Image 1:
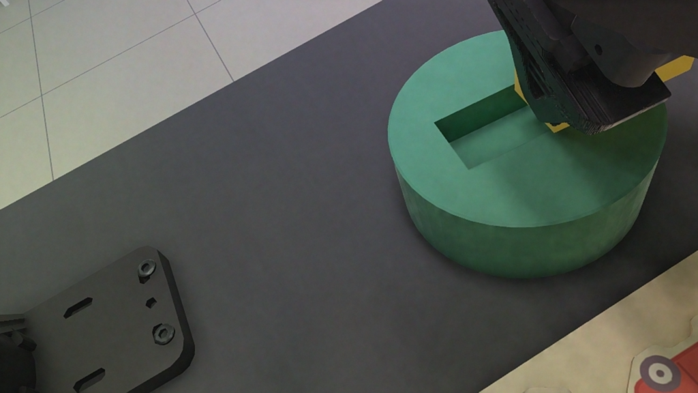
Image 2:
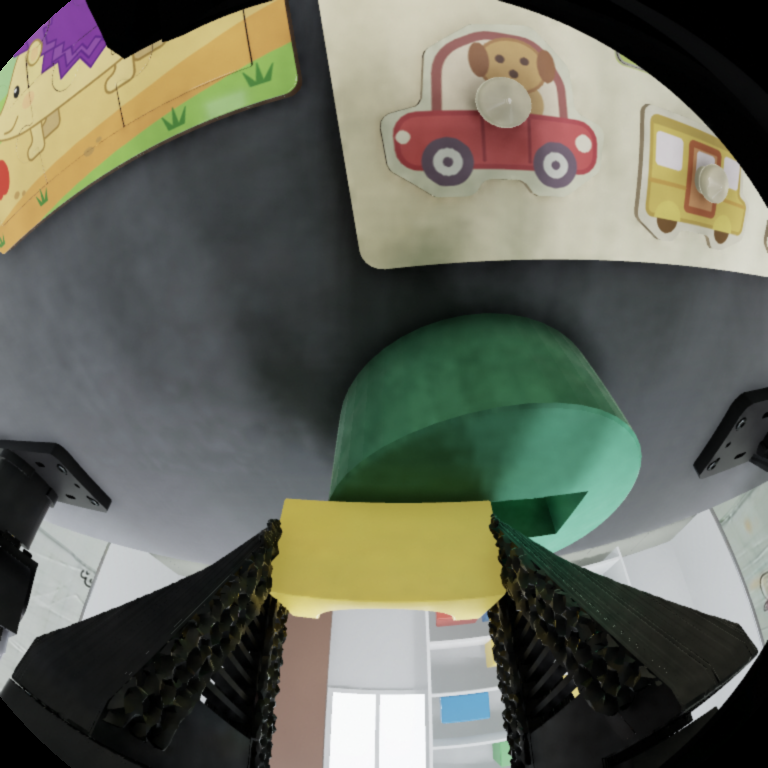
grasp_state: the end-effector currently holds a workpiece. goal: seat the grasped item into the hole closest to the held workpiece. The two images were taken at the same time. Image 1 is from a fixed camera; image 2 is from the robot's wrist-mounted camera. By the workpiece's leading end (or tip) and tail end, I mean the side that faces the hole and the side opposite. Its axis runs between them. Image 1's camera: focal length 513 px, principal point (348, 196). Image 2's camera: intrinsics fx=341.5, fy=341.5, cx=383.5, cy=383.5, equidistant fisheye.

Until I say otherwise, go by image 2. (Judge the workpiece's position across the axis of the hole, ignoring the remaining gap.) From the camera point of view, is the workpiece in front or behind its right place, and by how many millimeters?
In front, 9.4 mm

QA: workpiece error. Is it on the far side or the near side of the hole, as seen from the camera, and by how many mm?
Near side, 9.4 mm

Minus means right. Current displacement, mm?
33.1 mm

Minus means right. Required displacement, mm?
-33.1 mm
